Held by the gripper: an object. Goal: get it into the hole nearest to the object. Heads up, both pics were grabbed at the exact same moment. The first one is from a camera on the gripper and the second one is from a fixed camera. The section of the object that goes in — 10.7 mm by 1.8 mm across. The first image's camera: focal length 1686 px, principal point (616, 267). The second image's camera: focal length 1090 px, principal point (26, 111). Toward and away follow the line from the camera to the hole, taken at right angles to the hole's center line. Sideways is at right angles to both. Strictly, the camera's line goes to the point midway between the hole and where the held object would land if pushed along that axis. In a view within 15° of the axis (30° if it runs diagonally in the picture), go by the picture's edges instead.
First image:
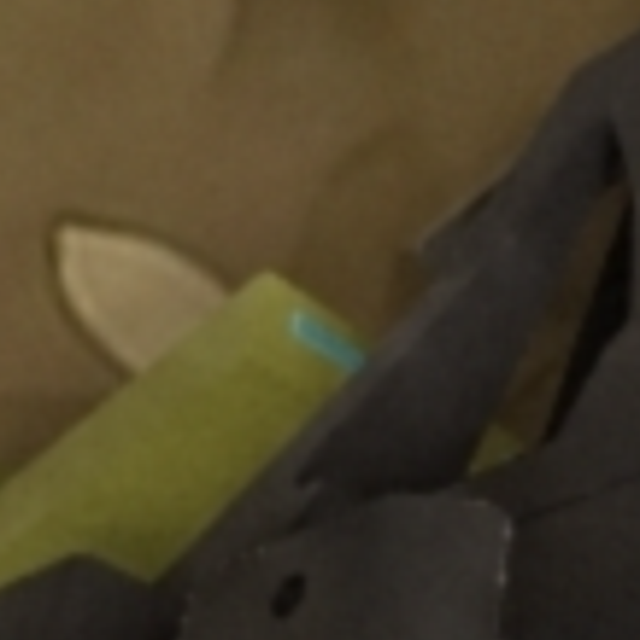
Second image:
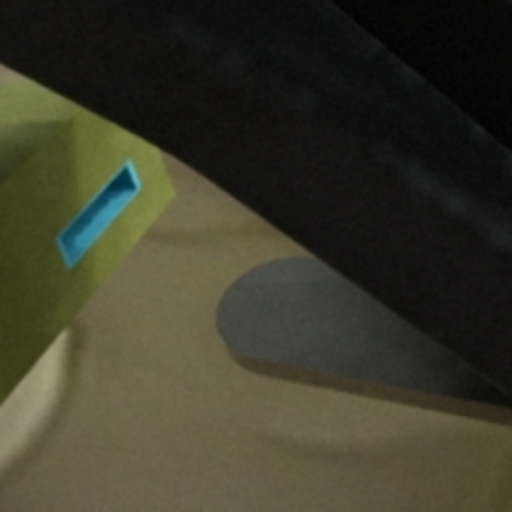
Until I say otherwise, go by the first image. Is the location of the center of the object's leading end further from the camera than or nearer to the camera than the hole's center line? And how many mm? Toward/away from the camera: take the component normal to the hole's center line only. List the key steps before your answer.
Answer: The first image: leading end at (431, 274), hole at (337, 349)
The second image: leading end at (225, 304), hole at (100, 212)
Let g be the gap along the axis, d the offset away from the first image's camera, and s the offset downward in the first image
s ≈ -0.3 mm
In the first image it looks 13.6 mm out along the axis: 0.82 g + 0.57 d = 13.6
In the second image it looks 7.6 mm across the axis (down is positive): 1.0 d + 0.03 s = 7.6
Solving: g = 11.3 mm, d = 7.6 mm
So: further, 7.6 mm
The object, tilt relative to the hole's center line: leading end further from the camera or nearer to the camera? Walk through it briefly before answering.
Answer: If it were straight, the object would be seen about 59° from end-on
It's seen about 66° from end-on
Its back end leans 66 - 59 = 7° further from the camera, so its leading end points nearer to the camera
So: nearer
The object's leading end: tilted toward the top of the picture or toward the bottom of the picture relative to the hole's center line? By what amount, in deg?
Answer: 0°
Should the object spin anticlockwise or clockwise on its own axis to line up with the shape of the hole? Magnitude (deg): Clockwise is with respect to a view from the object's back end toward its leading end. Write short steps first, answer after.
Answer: Across its leading end, its midline runs from (408, 259) to (452, 289)
Matched to the hole, that would run from (408, 256) to (453, 292)
So it's rolled about 9° anticlockwise
So: clockwise, 9°
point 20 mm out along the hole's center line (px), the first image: (458, 256)
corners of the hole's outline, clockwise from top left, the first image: (299, 315), (377, 367), (375, 383), (297, 331)
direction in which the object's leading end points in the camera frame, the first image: [-0.76, 0.57, 0.32]
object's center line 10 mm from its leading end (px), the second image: (346, 324)
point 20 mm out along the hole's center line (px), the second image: (319, 202)
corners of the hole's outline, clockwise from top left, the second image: (127, 164), (137, 189), (71, 263), (60, 236)
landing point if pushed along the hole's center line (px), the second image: (108, 302)
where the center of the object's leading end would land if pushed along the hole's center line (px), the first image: (365, 325)
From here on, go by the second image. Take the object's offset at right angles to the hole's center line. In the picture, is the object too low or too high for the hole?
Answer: It's too low in the picture.
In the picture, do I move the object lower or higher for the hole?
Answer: Move it higher in the picture.
